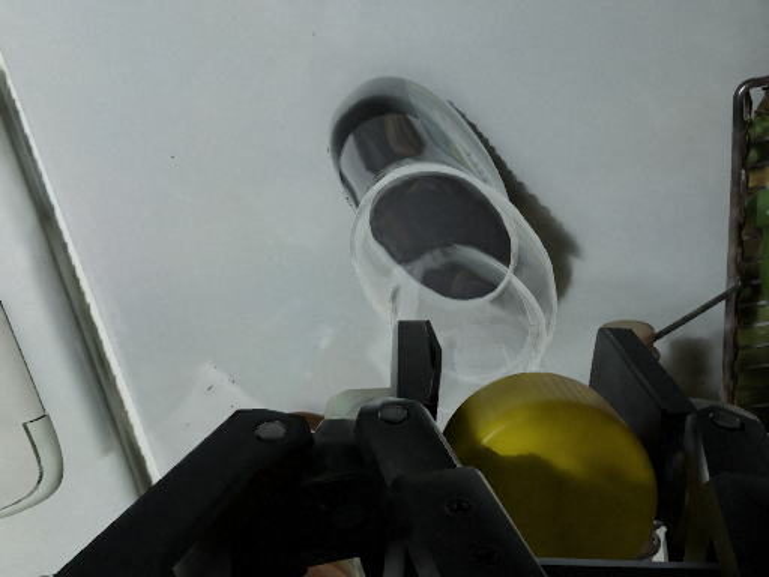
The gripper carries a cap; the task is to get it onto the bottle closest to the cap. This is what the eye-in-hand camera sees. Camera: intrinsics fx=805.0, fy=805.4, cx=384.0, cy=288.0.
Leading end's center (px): (532, 465)
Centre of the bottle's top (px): (495, 429)
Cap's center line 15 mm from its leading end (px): (551, 502)
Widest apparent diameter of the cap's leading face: 195 px
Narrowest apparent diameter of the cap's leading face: 182 px
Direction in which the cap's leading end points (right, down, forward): [-0.03, -0.18, 0.98]
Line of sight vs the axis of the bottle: 34.7°
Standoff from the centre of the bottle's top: 30.9 mm
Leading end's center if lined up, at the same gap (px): (523, 522)
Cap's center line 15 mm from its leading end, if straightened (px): (551, 521)
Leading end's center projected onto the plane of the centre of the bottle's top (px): (501, 378)
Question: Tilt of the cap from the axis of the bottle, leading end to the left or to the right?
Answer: Left
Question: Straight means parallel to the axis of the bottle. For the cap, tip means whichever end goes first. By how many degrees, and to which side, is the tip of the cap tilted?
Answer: 3.8° to the left
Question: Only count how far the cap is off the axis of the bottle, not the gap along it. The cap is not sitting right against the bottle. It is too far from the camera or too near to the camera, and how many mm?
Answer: Too near to the camera, by 11.8 mm.
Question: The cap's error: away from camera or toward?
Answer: Toward the camera.
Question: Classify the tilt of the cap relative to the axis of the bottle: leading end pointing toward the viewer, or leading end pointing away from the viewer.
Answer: Away
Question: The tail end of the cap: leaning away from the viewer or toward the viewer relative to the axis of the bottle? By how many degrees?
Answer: Toward, 12.7°
